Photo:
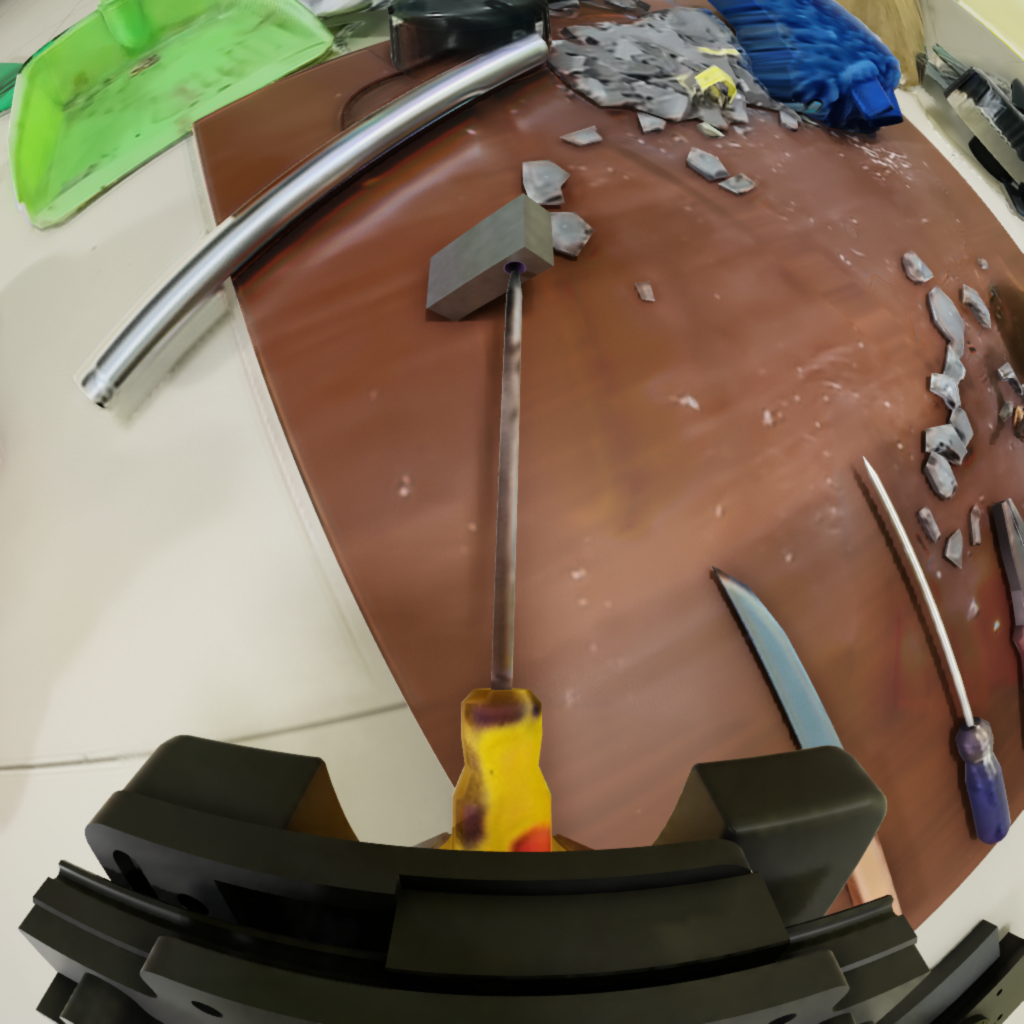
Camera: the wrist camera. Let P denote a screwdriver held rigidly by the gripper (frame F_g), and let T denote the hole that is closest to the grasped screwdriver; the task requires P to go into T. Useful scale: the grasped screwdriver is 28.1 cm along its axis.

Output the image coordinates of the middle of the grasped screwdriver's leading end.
[514, 272]

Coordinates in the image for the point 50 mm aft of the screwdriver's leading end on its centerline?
[514, 380]

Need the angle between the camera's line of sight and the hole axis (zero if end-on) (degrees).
51°

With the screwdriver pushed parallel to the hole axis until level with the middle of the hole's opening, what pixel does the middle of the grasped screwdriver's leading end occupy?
[514, 270]

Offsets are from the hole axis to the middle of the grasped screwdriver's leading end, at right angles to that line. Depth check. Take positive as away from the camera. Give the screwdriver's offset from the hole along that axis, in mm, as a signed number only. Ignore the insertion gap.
+1.8

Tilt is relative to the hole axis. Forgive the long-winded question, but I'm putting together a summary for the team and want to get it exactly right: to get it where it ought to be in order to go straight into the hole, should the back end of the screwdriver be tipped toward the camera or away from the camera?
Away

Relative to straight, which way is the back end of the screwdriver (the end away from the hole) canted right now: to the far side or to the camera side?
Camera side

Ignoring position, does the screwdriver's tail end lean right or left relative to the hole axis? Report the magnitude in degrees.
left, 1°
